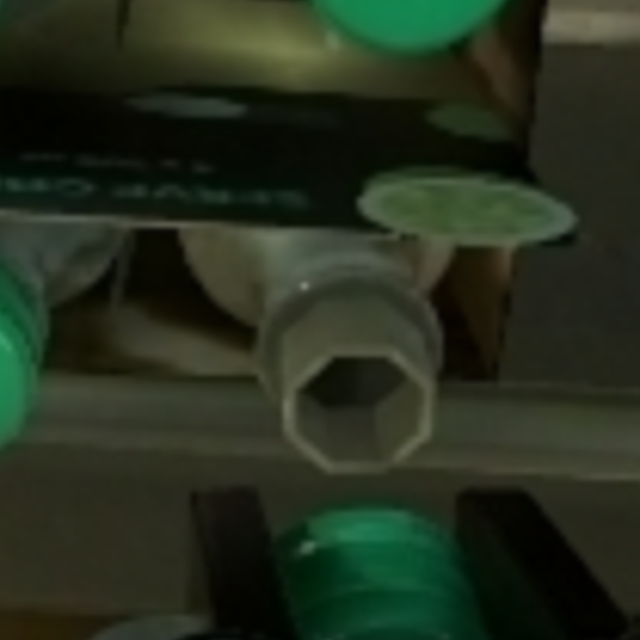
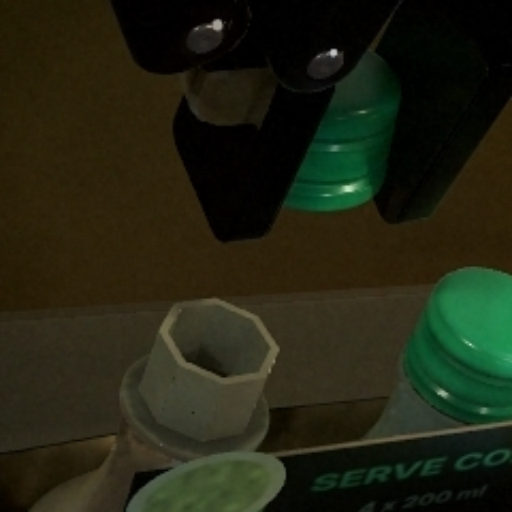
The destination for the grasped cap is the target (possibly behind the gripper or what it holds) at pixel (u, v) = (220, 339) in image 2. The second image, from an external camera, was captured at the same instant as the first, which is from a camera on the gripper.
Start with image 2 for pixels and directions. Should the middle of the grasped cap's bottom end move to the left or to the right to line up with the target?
Left
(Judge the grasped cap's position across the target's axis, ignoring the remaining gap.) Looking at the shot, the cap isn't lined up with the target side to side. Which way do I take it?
Left
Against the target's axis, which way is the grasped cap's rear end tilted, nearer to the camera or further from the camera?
Further
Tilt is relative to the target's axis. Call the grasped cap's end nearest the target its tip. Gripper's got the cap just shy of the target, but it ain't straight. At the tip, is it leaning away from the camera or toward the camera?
Toward
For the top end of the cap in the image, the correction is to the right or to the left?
right
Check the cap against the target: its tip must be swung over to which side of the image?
Left
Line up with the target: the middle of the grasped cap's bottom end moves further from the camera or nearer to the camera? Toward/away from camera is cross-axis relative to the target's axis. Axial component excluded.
Nearer
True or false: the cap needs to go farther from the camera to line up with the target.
False
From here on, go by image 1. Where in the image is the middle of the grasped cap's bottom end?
(352, 588)
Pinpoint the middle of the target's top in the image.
(358, 411)
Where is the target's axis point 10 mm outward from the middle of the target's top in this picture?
(366, 453)
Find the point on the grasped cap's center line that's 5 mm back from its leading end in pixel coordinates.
(359, 622)
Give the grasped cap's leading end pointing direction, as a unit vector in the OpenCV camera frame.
[-0.04, -0.61, 0.79]
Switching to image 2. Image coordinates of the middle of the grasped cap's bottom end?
(301, 167)
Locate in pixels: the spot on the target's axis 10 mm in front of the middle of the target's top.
(236, 295)
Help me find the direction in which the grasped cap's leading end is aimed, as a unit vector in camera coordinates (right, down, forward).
[-0.18, 0.79, 0.58]
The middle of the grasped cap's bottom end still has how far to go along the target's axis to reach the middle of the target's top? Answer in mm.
35.4 mm
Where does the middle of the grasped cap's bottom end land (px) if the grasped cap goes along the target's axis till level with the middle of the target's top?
(237, 331)
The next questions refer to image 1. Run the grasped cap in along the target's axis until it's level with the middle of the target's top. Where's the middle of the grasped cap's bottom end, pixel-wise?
(328, 418)
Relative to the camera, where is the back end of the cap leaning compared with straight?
Away from the camera
